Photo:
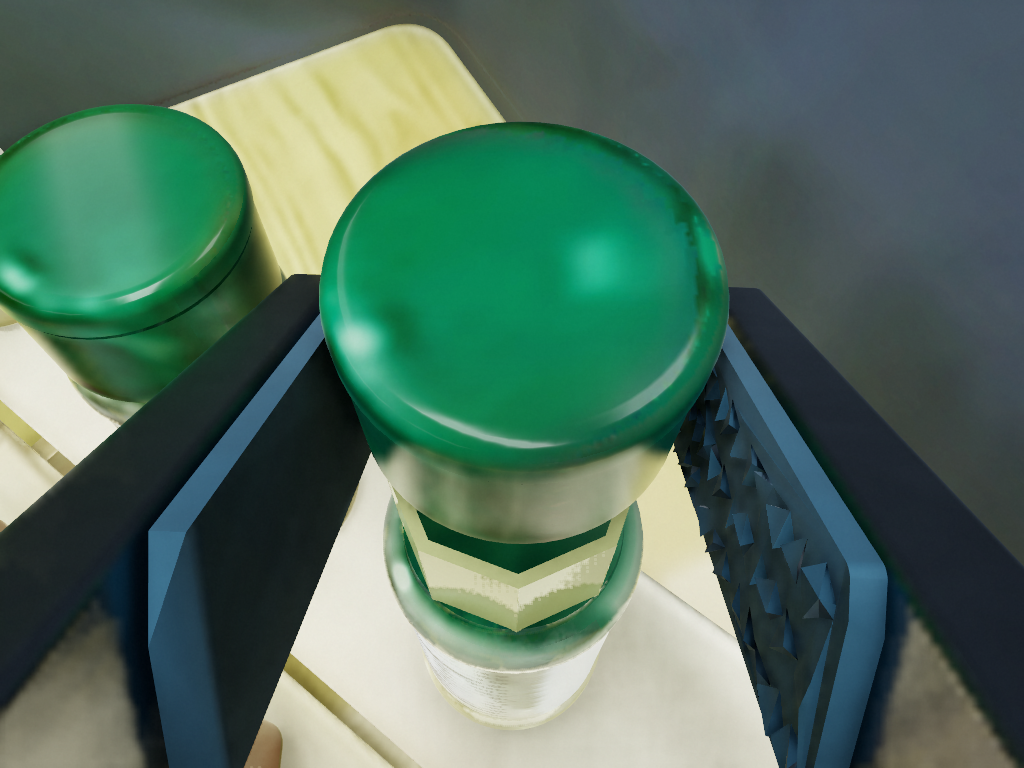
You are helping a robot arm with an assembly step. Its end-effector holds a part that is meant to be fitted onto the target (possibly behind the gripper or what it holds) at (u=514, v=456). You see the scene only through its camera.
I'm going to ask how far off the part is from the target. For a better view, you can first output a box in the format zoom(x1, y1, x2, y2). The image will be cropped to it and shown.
zoom(170, 228, 710, 768)
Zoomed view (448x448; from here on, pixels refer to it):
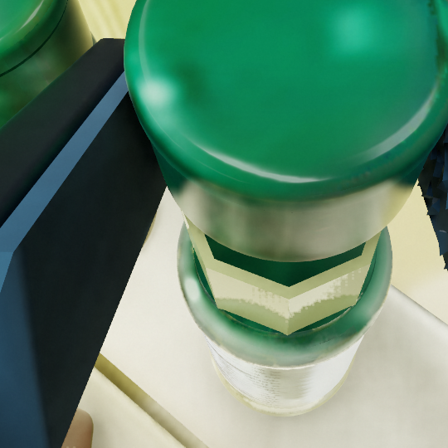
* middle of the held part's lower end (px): [290, 134]
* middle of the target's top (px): [285, 189]
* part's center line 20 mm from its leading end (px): [293, 50]
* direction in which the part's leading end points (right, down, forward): [-0.01, 0.45, 0.89]
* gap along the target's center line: 3.9 mm
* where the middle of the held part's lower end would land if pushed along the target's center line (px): [290, 148]
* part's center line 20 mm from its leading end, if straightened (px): [292, 45]
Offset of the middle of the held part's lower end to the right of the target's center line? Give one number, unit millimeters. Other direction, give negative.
+0.5
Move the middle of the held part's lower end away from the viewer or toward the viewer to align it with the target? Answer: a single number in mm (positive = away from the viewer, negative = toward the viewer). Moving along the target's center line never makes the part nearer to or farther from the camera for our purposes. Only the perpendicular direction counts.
-6.1
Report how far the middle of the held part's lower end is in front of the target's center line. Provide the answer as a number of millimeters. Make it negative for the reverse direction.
-6.1
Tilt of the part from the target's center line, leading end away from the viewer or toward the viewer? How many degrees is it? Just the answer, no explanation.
away, 2°
